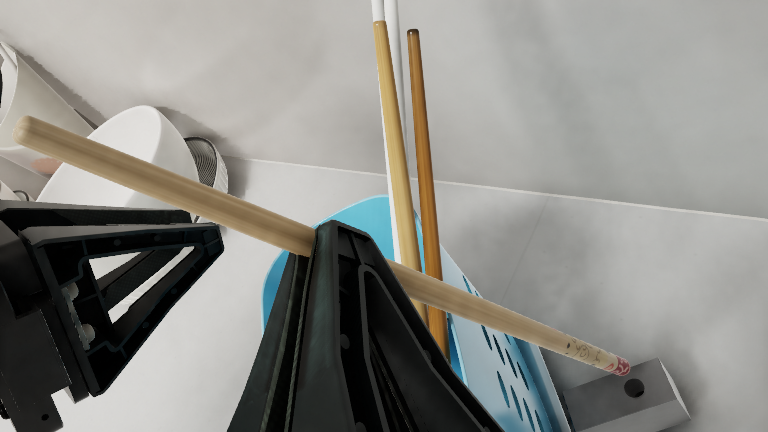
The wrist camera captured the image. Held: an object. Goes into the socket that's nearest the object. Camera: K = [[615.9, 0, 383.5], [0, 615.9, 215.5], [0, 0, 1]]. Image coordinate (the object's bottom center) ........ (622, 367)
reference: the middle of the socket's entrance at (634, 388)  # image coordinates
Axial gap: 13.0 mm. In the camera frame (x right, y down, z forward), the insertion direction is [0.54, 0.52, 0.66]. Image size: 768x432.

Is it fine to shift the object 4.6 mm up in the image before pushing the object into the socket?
No. That move goes the wrong way. Swing the object's top 7° right and 11° up in the image, pivoting on its bottom. Shift the object 4.6 mm down in the image. Then slide it straight in.
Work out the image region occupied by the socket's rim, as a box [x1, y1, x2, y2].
[624, 378, 644, 397]
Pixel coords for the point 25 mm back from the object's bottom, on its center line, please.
(600, 358)
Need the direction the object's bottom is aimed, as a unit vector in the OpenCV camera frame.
[0.63, 0.31, 0.71]
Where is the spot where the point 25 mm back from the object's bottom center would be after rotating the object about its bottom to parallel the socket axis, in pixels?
(605, 344)
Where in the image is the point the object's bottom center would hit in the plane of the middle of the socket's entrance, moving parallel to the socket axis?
(630, 378)
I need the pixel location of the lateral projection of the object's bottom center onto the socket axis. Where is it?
(625, 377)
